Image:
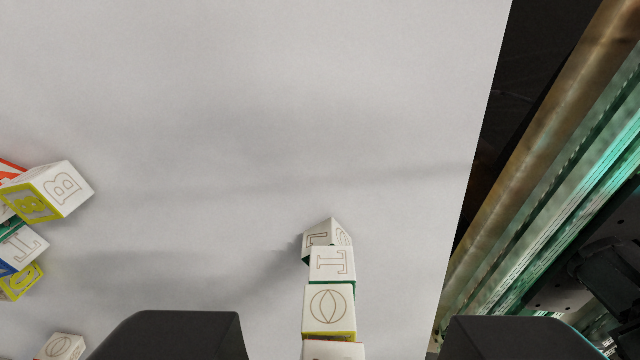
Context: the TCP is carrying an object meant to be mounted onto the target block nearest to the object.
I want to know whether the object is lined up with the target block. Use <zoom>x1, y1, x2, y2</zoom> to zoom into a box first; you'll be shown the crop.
<zoom>260, 250, 370, 360</zoom>
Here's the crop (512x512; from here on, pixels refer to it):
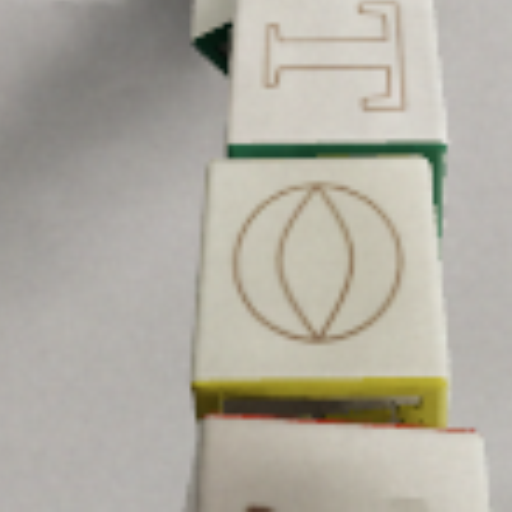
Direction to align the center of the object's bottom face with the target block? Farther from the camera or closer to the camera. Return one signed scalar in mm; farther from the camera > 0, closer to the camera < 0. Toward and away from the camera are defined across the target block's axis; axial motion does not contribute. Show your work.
Leading end at (324, 463), target block at (323, 450)
Gap along the axis ≈ 5.0 mm
Pushed straight on, it lands at (324, 417)
Its miss has a component of 32.3 px closer to the camera
Scale that way ≈ 4.38 px/mm
Offset = 32.3 / 4.38 = 7.4 mm
Answer: +7.4
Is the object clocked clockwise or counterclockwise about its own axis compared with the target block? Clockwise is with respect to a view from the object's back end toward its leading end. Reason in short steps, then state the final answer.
Across its leading end, its midline runs from (191, 455) to (456, 470)
Matched to the target block, that would run from (192, 462) to (459, 463)
So it's rolled about 9° clockwise
Answer: Clockwise
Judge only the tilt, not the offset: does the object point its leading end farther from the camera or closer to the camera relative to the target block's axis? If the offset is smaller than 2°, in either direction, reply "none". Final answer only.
Closer
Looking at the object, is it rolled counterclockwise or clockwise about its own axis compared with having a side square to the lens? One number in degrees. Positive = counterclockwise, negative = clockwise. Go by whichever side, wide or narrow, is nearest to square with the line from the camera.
-8
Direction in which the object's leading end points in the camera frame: [0.02, -0.67, 0.74]
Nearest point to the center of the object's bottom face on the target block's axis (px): (323, 495)
